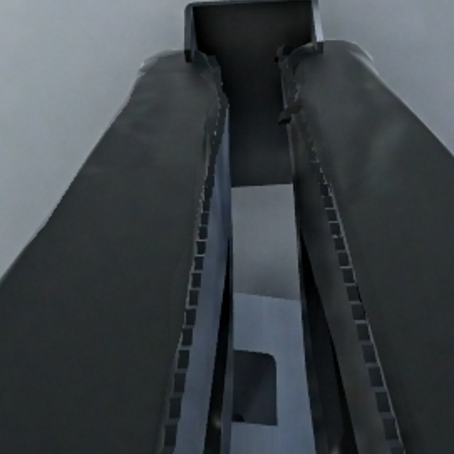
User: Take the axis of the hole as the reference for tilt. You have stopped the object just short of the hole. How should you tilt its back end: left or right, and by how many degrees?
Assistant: Right, 15°
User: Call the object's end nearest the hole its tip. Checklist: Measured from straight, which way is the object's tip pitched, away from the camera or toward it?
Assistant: The tip is pitched 6° away from the camera.
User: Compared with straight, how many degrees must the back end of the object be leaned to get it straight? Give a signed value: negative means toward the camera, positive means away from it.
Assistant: +6°
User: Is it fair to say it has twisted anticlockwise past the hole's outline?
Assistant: Yes
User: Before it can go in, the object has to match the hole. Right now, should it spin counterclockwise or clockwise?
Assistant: clockwise
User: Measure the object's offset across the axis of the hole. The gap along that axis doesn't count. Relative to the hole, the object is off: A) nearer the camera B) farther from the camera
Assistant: B
